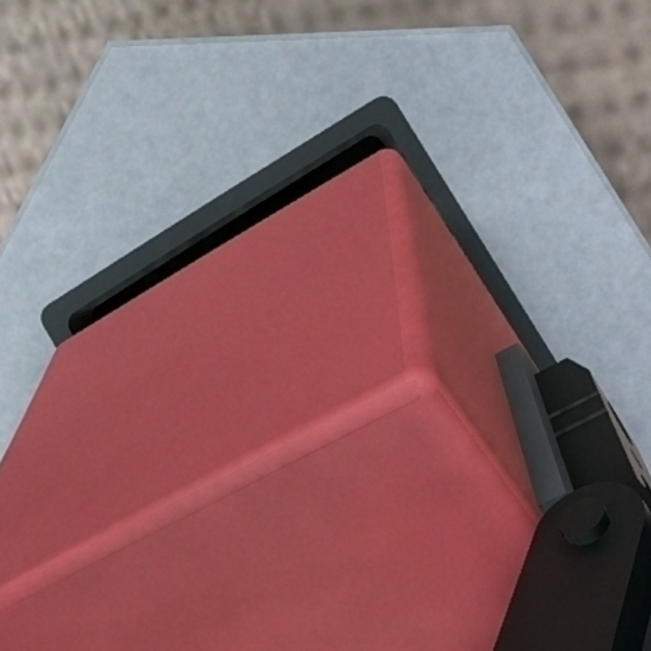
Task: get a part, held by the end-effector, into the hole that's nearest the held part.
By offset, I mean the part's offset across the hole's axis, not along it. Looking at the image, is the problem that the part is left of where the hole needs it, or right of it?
It's right of it.

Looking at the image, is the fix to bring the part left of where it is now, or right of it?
The fix is to bring it left.

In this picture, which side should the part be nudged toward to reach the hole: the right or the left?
It should be nudged toward the left.

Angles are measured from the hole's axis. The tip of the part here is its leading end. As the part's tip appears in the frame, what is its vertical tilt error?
Tip tilted up

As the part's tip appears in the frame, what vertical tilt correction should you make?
Tip tilted down

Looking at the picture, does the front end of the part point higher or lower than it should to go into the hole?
higher

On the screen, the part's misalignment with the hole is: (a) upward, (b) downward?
(b) downward

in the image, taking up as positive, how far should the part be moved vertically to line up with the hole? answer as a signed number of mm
+1 mm
